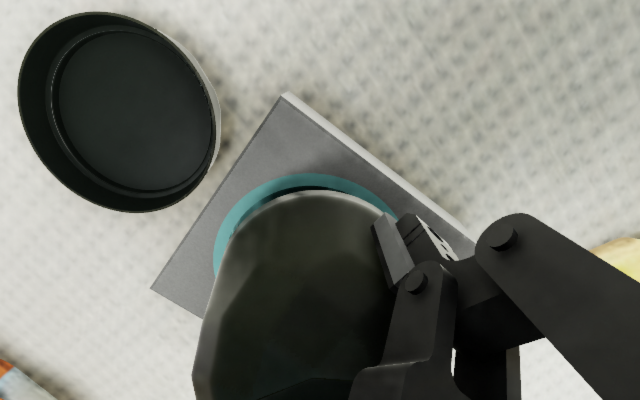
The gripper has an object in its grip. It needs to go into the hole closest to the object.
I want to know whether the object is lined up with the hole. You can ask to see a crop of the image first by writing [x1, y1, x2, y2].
[150, 40, 510, 400]
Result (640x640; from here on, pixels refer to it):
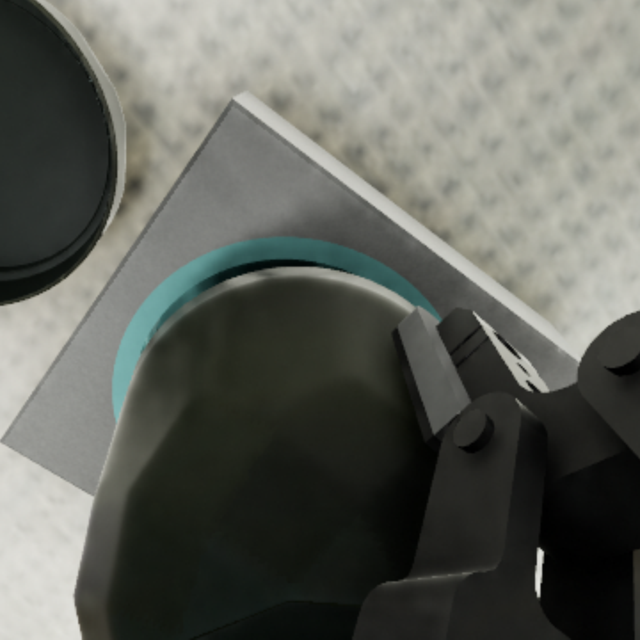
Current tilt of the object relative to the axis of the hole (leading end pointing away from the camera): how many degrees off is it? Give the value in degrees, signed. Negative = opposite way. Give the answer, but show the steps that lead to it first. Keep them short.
Leading end at (297, 422)
50 mm back along its center line: (308, 619)
If it were straight, that would be at (286, 604)
The difference has a component of 15.4 px further from the camera
At about 4.95 px/mm, that's 15.4 / 4.95 = 3.1 mm
Its tail end leans asin(3.1 / 50) = 4° that way, so its leading end points nearer to the camera
Final answer: -4
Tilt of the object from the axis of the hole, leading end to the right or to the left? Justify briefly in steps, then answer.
Leading end at (297, 422)
50 mm back along its center line: (308, 619)
If it were straight, that would be at (286, 604)
The difference has a component of 23.3 px to the right
At about 6.54 px/mm, that's 23.3 / 6.54 = 3.6 mm
Its tail end leans asin(3.6 / 50) = 4° that way, so its leading end points to the left
Final answer: left
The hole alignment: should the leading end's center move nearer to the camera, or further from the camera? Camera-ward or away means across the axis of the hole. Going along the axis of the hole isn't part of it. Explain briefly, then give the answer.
Leading end at (297, 422), hole at (288, 407)
Gap along the axis ≈ 13.9 mm
Pushed straight in, it lands at (299, 391)
Its miss has a component of 17.0 px nearer to the camera
Scale that way ≈ 3.51 px/mm
Offset = 17.0 / 3.51 = 4.8 mm
Final answer: further
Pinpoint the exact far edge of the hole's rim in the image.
(279, 531)
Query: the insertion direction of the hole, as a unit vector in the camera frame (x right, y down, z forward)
[0.03, -0.35, 0.94]
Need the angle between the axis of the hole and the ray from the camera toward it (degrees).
31
